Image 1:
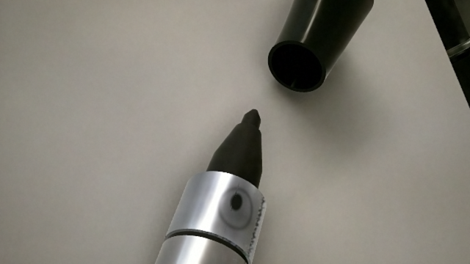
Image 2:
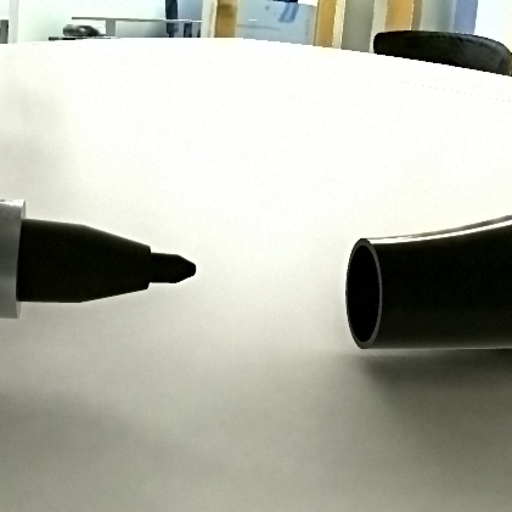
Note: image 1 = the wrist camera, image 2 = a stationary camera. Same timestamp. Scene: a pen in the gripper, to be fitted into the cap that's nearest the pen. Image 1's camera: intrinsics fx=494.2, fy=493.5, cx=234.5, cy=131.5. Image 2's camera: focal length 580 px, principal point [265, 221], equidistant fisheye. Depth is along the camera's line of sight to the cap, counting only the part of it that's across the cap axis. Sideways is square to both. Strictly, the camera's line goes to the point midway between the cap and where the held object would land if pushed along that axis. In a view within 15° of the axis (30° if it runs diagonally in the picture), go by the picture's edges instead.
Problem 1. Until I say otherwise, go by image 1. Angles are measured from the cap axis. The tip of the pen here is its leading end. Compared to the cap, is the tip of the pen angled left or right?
Left.
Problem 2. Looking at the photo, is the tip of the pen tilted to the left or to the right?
To the left.
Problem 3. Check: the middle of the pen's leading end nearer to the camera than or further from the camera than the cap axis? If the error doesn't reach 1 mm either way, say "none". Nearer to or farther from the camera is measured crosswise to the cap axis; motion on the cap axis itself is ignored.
Nearer
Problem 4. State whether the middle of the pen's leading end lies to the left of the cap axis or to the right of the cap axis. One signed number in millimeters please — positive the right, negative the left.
-2.6
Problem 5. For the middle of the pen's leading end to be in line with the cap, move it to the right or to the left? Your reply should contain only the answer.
Right
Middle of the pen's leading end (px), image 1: [254, 110]
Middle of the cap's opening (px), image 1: [296, 67]
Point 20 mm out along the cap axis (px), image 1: [264, 117]
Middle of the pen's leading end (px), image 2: [196, 269]
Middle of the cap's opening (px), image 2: [362, 293]
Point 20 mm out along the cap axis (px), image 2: [218, 294]
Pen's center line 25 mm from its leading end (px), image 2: [12, 259]
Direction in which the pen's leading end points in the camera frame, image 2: [0.94, 0.07, 0.34]
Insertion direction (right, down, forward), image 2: [0.99, 0.02, 0.16]
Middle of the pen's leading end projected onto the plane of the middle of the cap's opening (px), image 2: [356, 270]
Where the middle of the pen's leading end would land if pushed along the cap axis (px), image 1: [292, 53]
